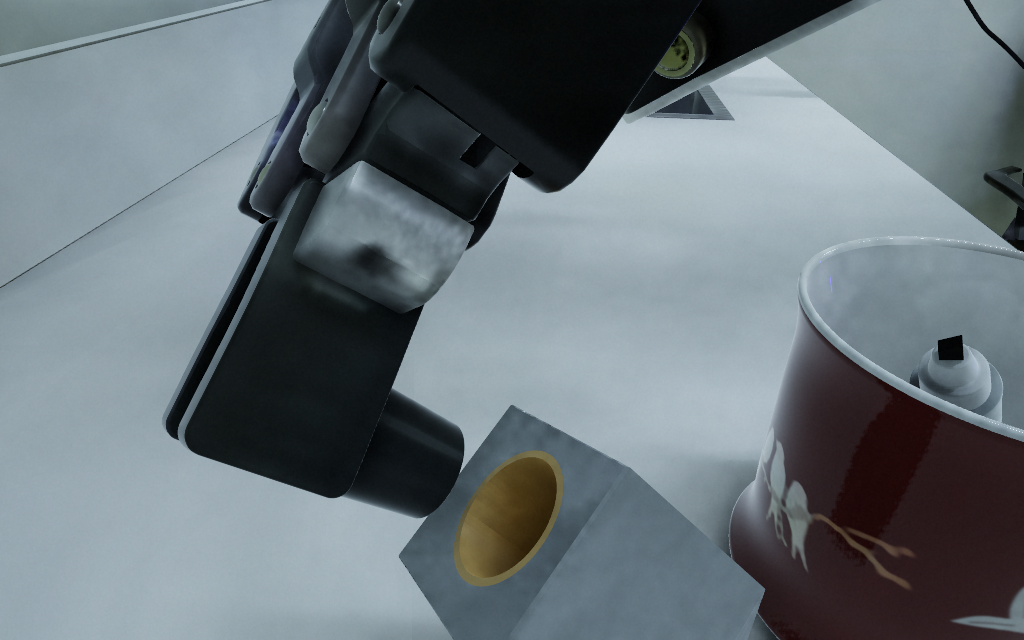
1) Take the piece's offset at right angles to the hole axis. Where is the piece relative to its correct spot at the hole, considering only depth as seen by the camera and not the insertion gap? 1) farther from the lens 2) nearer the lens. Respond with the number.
1

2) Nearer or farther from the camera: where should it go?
nearer

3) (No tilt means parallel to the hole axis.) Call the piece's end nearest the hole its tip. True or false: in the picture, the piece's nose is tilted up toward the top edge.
True

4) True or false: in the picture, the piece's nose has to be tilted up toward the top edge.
False

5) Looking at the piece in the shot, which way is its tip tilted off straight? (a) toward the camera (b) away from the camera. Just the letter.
b

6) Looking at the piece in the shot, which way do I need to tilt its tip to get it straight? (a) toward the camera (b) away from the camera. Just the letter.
a

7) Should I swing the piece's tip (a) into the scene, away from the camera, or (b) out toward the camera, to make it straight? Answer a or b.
b
